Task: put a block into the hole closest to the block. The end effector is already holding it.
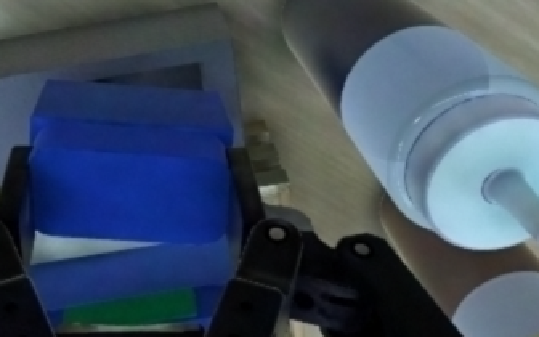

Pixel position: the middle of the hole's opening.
(130, 111)
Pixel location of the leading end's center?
(130, 125)
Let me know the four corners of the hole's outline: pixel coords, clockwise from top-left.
(43, 88), (203, 61), (213, 133), (61, 158)
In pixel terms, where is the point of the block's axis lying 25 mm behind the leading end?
(129, 152)
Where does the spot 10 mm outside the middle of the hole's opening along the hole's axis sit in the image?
(130, 121)
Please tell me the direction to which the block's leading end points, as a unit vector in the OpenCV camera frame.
[-0.02, -0.35, 0.94]
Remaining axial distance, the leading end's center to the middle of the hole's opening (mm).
24 mm
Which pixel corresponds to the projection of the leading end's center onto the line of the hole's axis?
(130, 138)
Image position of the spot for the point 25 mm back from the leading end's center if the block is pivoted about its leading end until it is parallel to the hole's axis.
(130, 158)
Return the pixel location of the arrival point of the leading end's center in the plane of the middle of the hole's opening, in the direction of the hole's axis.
(129, 99)
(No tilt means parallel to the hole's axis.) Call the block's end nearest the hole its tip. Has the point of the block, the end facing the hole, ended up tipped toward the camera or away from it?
Away from it
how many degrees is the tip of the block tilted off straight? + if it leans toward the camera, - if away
-5°
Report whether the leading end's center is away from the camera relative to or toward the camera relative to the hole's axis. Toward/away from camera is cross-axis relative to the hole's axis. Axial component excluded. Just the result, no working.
toward
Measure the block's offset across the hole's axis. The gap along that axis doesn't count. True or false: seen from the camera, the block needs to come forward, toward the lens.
False
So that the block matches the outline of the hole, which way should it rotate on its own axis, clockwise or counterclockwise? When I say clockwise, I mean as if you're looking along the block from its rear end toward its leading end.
counterclockwise
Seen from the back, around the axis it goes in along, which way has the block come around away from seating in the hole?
Clockwise
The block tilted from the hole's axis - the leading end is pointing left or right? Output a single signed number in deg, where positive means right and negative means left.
1
